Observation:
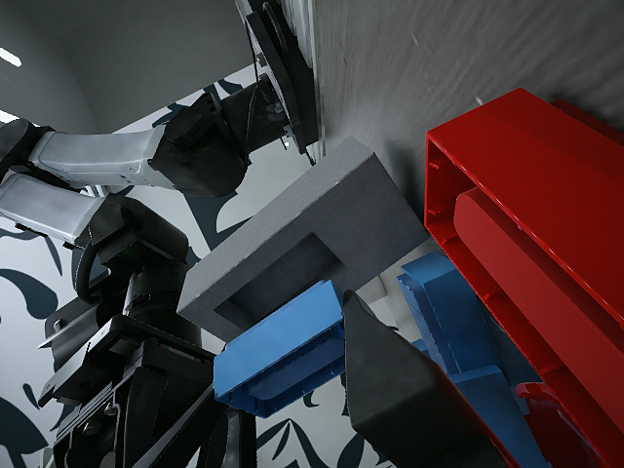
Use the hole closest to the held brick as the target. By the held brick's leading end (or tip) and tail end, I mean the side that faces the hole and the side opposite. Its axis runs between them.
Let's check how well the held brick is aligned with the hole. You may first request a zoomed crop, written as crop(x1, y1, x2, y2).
crop(160, 190, 390, 420)
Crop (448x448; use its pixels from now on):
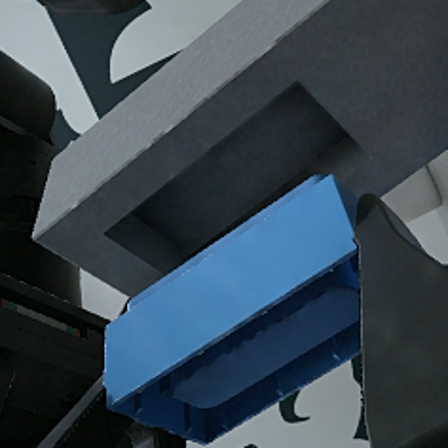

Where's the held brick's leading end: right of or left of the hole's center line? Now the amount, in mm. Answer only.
0.4 mm right
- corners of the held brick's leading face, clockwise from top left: [121, 304], [321, 168], [380, 223], [196, 341]

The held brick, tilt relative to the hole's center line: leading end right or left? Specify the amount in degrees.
1.3° left
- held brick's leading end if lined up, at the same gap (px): [249, 251]
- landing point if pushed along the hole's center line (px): [243, 206]
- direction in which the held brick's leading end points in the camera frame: [-0.22, -0.57, 0.79]
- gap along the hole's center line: 20.3 mm

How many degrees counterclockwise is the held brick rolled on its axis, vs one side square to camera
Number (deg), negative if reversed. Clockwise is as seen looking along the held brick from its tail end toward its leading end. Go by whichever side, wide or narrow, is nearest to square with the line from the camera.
30.6
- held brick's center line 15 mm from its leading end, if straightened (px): [261, 314]
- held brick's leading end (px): [253, 263]
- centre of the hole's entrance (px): [239, 195]

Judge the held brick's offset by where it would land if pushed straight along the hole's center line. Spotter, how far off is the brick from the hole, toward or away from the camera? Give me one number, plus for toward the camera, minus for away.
-4.0 mm

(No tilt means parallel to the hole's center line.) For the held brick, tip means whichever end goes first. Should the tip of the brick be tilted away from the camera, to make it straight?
Yes

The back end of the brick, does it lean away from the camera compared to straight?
Yes
